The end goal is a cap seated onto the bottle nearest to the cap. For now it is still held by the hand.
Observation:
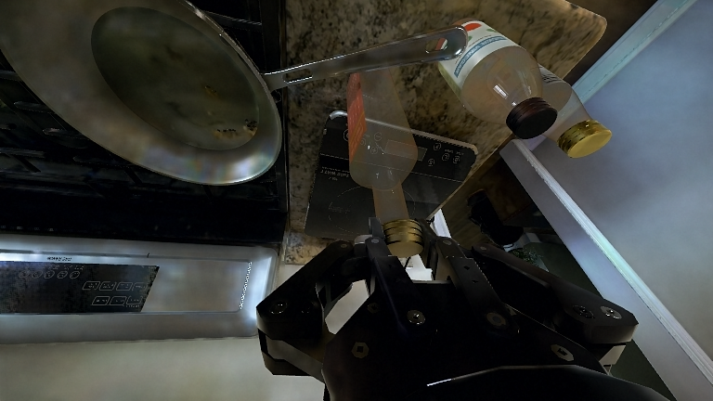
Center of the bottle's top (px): (393, 223)
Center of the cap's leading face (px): (399, 229)
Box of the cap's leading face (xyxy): [378, 218, 420, 238]
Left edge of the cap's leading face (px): (378, 231)
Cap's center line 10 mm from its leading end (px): (400, 241)
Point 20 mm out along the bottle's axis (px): (397, 247)
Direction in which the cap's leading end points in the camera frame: [0.01, -0.82, 0.58]
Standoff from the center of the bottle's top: 5.7 mm
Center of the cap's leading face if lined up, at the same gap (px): (394, 229)
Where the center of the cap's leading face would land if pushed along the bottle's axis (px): (397, 222)
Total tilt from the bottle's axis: 4 deg
